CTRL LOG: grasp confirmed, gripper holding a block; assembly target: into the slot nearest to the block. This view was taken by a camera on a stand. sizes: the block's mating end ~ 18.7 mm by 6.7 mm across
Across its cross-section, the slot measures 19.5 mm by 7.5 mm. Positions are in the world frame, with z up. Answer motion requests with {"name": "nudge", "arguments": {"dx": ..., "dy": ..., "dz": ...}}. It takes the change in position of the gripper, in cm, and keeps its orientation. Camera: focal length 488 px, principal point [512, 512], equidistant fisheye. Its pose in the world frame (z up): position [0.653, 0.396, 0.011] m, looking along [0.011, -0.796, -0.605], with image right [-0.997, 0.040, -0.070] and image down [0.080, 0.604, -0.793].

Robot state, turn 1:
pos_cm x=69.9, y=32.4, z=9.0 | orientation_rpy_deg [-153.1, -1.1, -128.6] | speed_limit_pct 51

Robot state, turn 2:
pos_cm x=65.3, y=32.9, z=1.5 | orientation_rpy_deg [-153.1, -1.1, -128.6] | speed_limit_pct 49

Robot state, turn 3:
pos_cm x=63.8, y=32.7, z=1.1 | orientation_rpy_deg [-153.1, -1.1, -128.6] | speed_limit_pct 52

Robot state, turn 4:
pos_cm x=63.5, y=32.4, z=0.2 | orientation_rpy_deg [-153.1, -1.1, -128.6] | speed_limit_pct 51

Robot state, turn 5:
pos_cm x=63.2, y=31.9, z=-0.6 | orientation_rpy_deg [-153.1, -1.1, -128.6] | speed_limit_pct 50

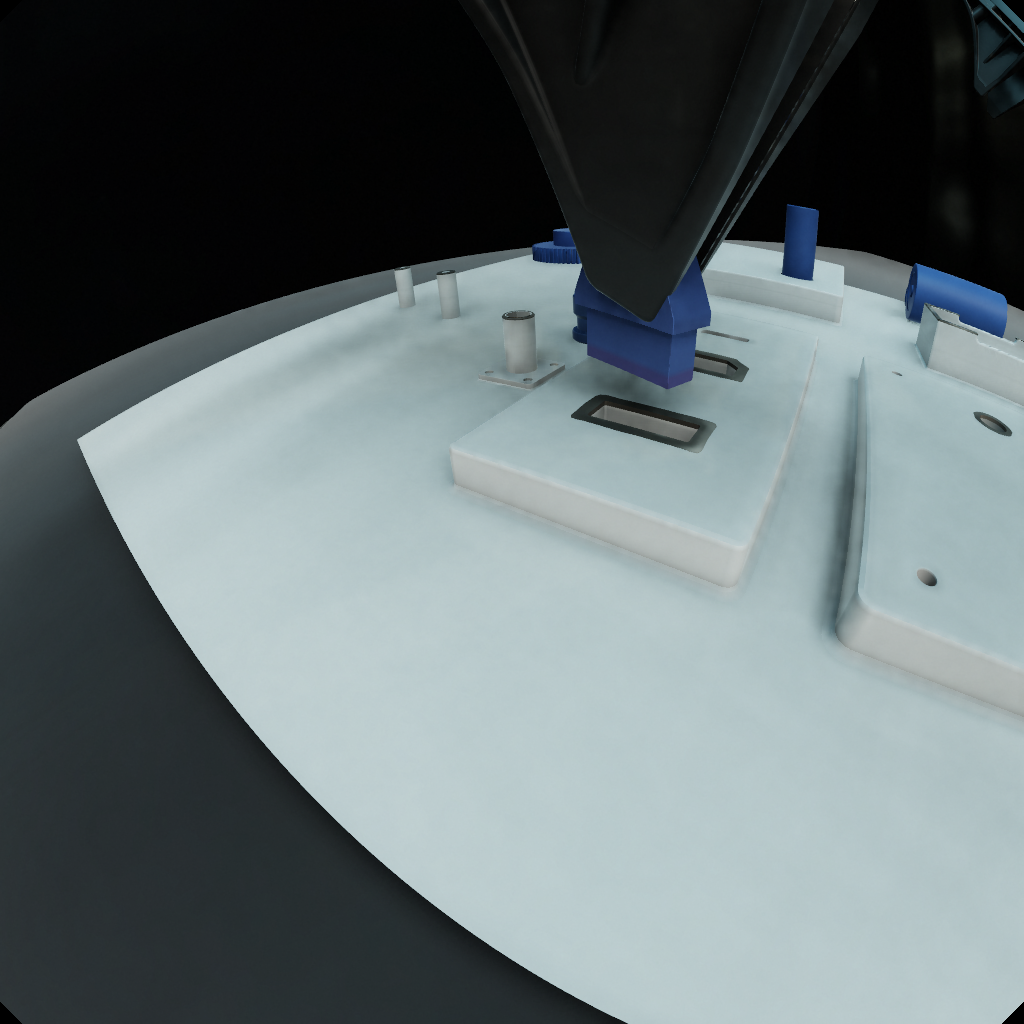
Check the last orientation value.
[-153.1, -1.1, -128.6]
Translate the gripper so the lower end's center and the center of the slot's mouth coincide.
{"name": "nudge", "arguments": {"dx": -0.1, "dy": 0.2, "dz": -0.9}}
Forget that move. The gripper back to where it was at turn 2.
{"name": "nudge", "arguments": {"dx": 2.1, "dy": 1.0, "dz": 2.1}}
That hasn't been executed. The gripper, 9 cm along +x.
{"name": "nudge", "arguments": {"dx": 9.0, "dy": 0.0, "dz": 0.0}}
